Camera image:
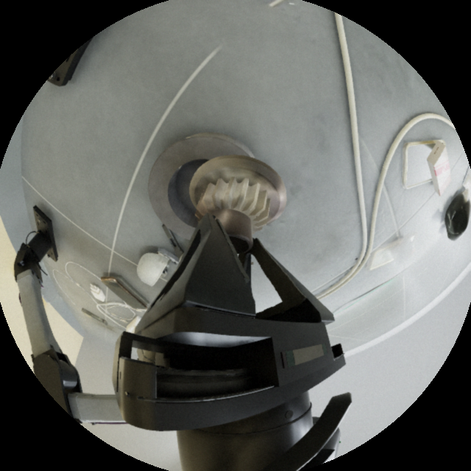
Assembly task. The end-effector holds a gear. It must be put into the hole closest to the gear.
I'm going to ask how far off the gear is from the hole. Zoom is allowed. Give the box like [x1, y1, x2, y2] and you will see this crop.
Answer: [150, 60, 370, 280]
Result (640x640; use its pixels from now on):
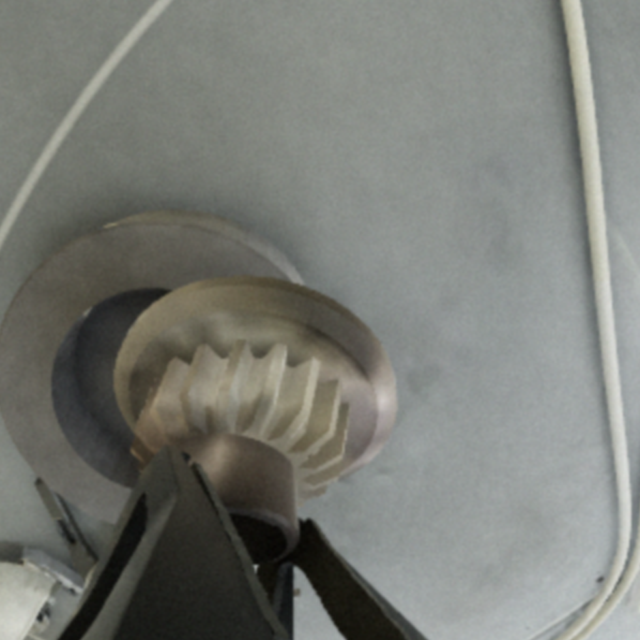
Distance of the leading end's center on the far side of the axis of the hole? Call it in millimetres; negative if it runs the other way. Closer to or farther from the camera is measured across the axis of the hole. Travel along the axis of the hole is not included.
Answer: -27.4
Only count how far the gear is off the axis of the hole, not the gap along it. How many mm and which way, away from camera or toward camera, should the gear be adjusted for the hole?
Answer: 27.4 mm away from the camera.
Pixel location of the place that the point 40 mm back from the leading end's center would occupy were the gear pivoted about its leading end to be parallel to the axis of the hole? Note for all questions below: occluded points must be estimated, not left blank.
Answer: (252, 478)
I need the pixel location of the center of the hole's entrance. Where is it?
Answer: (155, 401)
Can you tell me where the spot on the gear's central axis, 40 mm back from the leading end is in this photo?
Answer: (231, 518)
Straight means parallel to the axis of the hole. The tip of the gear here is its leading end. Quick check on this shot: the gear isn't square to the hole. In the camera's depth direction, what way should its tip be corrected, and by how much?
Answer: Away from the camera, 21°
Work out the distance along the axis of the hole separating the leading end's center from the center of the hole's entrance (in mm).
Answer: 33.5 mm
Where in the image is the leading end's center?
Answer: (254, 396)
